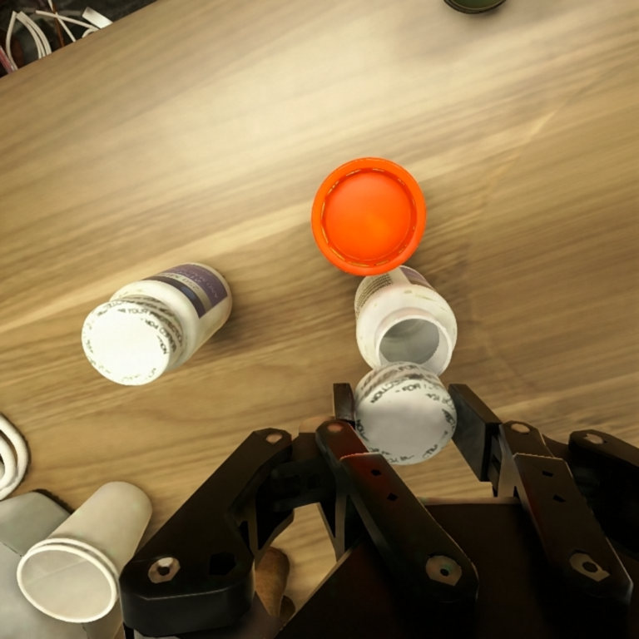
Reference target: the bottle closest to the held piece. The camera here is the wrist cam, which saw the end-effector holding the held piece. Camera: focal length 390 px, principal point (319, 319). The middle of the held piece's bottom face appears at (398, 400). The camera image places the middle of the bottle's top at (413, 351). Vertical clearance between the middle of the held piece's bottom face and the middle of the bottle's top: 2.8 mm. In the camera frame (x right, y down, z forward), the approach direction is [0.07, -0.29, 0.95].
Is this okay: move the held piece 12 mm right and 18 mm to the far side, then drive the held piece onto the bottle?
Not yet. That move goes the wrong way. Tilt the held piece's back end 3° left and 4° to the near side, pivoting on its leading end. Move the held piece 12 mm right and 18 mm to the near side. Then slide it straight on.
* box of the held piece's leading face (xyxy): [352, 359, 443, 438]
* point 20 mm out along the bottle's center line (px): (422, 372)
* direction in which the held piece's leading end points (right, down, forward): [0.00, -0.35, 0.94]
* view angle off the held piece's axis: 34°
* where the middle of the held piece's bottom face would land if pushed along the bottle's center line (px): (397, 397)
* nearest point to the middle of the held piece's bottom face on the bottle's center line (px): (414, 354)
